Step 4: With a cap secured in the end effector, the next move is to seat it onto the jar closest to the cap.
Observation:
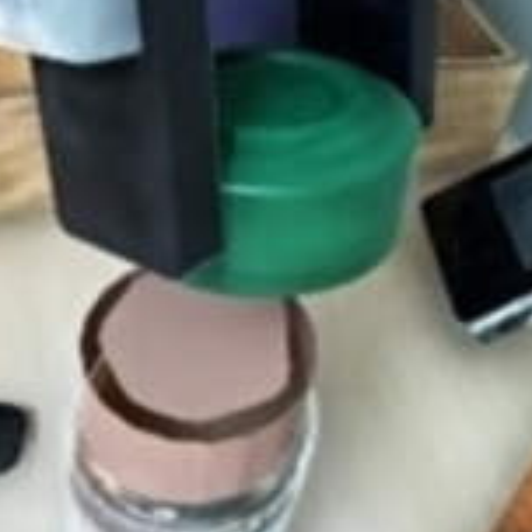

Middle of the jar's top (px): (200, 334)
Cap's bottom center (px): (261, 209)
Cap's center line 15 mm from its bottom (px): (266, 114)
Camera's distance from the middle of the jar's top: 13.9 cm
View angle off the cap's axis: 57.0 degrees
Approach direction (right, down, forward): [-0.21, 0.76, 0.61]
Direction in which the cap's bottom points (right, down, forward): [-0.10, 0.87, 0.48]
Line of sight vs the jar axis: 38.9 degrees
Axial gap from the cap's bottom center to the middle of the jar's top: 23.1 mm
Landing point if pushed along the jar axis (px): (242, 315)
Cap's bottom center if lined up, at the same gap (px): (216, 226)
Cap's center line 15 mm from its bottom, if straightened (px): (276, 126)
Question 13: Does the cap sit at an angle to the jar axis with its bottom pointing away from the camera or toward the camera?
Toward
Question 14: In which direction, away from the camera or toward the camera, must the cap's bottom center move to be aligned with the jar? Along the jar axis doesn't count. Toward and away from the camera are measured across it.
Toward
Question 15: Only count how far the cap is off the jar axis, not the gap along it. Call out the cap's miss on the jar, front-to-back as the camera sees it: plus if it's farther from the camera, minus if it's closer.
+4.7 mm
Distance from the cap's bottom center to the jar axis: 7.5 mm
